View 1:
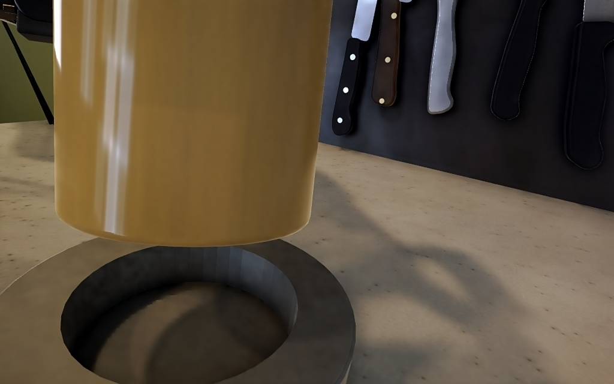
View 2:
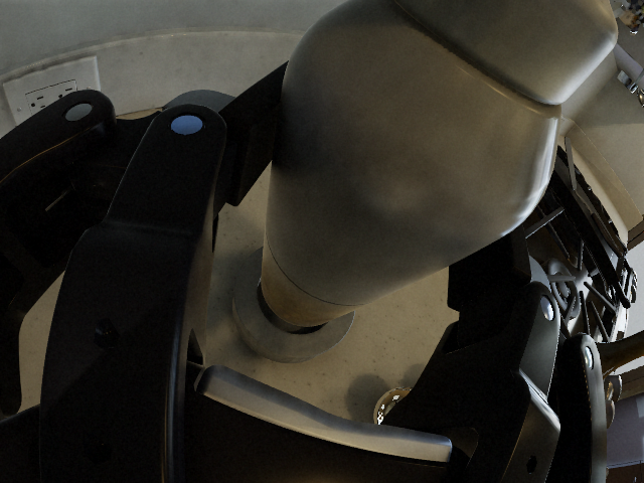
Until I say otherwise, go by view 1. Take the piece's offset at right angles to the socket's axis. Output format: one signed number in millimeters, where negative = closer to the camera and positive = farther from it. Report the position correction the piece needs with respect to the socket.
-0.7

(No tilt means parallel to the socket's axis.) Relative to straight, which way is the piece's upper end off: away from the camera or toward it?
Its upper end is off away from the camera.

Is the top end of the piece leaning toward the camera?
No
